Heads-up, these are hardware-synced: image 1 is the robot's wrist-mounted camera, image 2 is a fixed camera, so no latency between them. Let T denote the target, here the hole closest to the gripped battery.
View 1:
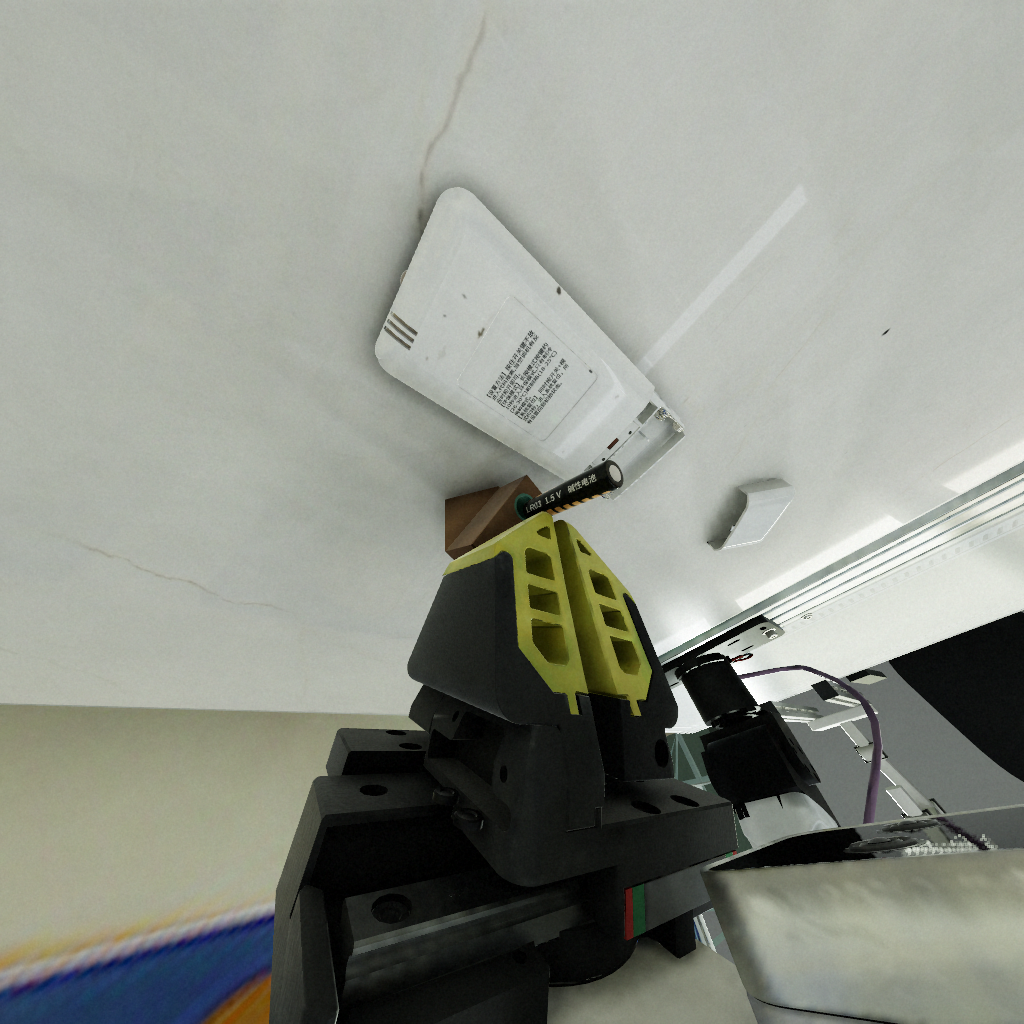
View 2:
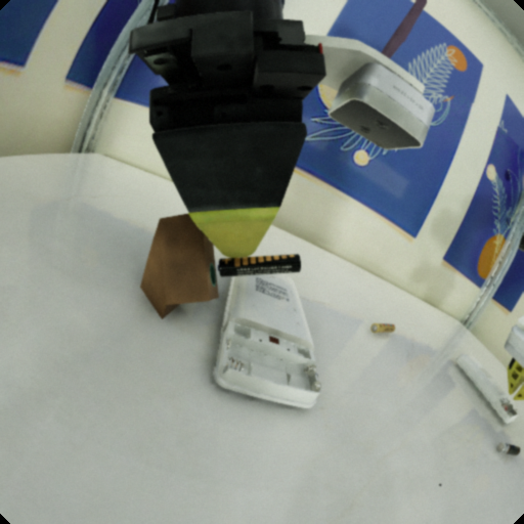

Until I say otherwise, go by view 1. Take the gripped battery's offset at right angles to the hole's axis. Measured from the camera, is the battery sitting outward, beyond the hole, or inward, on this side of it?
Inward

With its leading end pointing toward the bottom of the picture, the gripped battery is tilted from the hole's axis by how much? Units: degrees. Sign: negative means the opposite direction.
5

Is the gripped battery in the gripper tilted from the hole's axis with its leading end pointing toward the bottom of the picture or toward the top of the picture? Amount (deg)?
down, 5°
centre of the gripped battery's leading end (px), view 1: (529, 512)
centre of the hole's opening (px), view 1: (526, 507)
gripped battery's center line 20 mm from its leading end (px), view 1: (562, 497)
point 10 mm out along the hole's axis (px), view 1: (540, 502)
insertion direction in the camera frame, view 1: [-0.60, 0.21, 0.77]
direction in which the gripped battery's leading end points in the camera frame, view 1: [-0.58, 0.29, 0.76]
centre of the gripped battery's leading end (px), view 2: (217, 268)
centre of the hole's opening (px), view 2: (212, 274)
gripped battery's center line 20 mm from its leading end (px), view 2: (254, 265)
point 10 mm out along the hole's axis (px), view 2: (230, 272)
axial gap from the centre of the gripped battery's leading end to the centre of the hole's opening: 3.6 mm
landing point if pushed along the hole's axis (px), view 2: (211, 268)
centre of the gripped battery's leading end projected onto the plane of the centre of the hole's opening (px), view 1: (524, 514)

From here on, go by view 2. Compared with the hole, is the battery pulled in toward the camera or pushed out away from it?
Pulled in

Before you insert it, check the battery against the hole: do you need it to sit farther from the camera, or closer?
Farther

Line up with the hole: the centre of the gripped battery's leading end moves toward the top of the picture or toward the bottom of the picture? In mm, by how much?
down, 3.3 mm

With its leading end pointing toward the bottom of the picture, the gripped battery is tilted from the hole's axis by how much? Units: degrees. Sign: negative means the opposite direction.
-3

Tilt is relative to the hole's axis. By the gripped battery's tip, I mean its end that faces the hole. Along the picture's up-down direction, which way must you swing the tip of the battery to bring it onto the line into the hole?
Downward
